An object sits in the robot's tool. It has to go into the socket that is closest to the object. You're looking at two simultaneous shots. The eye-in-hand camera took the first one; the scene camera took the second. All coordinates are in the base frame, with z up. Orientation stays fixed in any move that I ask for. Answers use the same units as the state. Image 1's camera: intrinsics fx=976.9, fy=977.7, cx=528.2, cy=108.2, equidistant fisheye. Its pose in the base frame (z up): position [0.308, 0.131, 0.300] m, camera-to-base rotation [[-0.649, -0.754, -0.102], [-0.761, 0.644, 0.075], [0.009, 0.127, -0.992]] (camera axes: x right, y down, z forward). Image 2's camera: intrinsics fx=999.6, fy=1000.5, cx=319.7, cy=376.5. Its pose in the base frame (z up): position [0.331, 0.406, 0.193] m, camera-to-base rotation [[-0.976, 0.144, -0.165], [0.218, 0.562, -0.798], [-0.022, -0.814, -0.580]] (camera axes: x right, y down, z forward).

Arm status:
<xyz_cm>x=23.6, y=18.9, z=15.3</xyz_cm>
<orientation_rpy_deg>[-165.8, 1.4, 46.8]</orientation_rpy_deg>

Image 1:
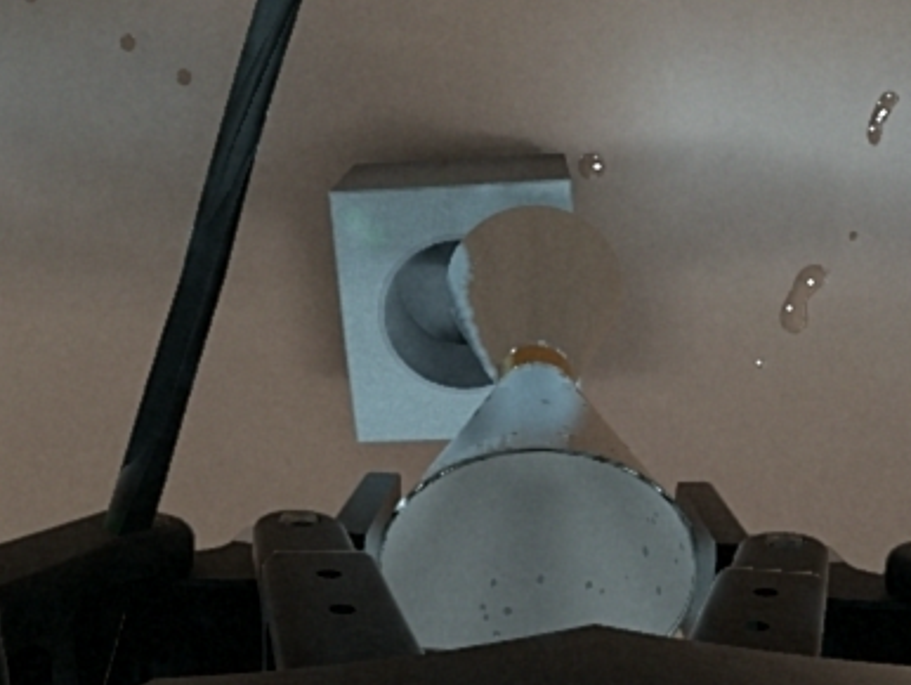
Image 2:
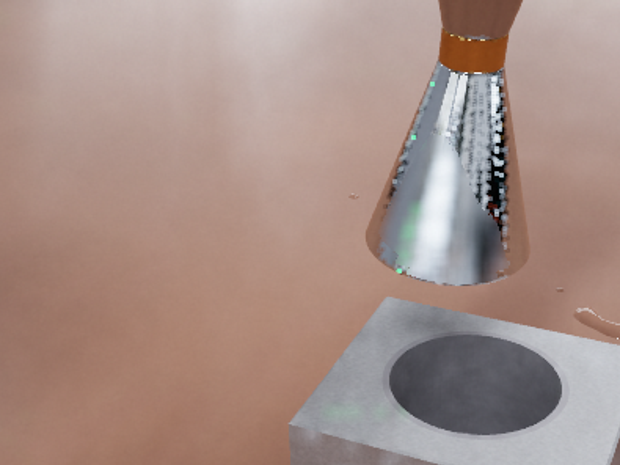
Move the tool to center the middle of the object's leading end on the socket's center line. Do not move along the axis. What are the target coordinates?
x=23.6, y=21.5, z=15.3
